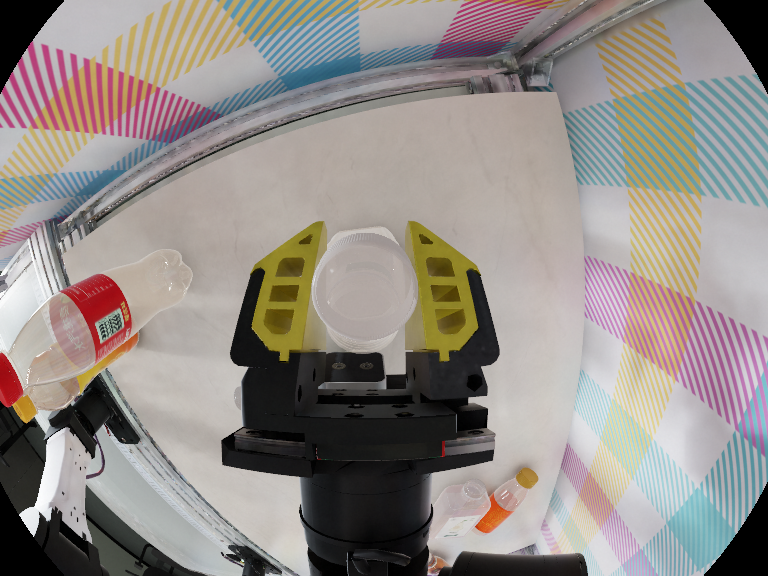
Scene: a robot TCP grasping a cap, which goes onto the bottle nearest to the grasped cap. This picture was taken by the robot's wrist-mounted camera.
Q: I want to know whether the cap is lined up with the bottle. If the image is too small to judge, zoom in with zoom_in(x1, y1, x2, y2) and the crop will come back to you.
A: zoom_in(170, 90, 500, 420)
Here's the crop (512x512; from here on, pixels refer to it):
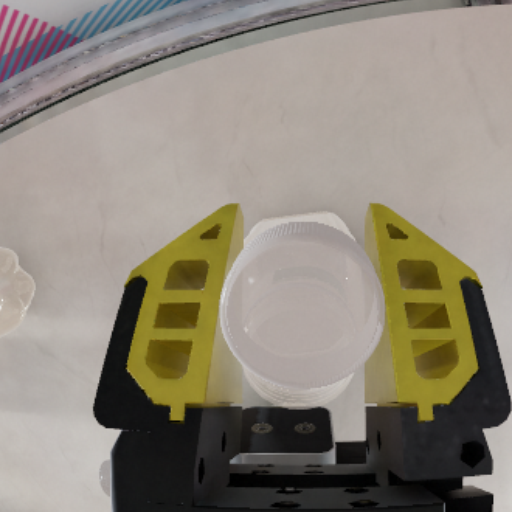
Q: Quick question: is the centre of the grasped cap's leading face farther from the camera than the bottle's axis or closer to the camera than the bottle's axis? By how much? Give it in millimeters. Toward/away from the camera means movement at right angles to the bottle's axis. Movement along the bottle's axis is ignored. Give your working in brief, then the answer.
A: Leading end at (302, 296), bottle at (298, 360)
Gap along the axis ≈ 12.1 mm
Pushed straight on, it lands at (302, 284)
Its miss has a component of 75.7 px closer to the camera
Scale that way ≈ 3.15 px/mm
Offset = 75.7 / 3.15 = 24.0 mm
Answer: closer, 24.0 mm
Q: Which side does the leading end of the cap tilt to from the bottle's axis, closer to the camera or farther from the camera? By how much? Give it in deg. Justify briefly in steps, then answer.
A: If it were straight, the cap would be seen about 16° from end-on
It's seen about 19° from end-on
Its rear end leans 19 - 16 = 3° farther from the camera, so its leading end points closer to the camera
Answer: closer, 3 deg
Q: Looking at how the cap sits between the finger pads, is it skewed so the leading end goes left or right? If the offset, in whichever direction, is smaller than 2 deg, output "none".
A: none
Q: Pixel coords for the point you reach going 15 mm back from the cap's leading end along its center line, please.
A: (302, 317)
